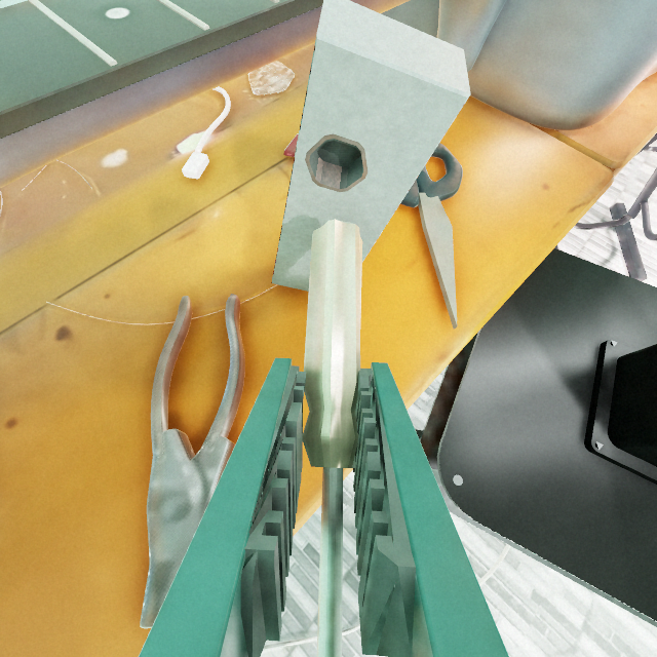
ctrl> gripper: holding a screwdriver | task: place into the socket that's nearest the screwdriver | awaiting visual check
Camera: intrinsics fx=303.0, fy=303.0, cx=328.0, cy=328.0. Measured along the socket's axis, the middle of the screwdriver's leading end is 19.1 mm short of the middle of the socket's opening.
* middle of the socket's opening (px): (336, 165)
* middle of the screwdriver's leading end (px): (338, 230)
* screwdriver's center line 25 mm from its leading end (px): (336, 299)
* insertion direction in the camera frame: [0.09, -0.91, 0.40]
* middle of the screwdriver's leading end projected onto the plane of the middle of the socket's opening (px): (342, 186)
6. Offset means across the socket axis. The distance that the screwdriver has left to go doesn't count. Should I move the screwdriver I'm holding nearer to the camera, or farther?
I should move it nearer.
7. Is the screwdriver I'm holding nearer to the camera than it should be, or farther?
It's farther than it should be.
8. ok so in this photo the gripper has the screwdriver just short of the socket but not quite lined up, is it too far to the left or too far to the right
too far to the right
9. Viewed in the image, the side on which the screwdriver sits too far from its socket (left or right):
Right
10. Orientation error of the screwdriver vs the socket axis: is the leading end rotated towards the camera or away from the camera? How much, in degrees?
1° away
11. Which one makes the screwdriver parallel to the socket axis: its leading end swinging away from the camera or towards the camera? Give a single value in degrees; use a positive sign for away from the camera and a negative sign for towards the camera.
-1
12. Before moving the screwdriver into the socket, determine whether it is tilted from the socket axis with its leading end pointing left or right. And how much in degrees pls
3° left
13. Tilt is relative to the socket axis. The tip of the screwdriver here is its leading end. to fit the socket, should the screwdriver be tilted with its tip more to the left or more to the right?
right
